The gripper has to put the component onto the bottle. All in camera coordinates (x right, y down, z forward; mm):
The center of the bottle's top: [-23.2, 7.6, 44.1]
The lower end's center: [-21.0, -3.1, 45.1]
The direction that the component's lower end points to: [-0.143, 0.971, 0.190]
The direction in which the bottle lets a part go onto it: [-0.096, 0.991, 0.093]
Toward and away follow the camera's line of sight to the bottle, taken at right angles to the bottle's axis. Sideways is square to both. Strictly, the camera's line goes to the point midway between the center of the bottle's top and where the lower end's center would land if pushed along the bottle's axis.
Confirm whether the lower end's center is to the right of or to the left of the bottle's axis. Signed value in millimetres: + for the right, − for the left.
1.9

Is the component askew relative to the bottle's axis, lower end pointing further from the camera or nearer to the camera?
Further

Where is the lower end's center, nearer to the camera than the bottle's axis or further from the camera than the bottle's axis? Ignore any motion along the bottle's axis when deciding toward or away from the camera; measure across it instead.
Further
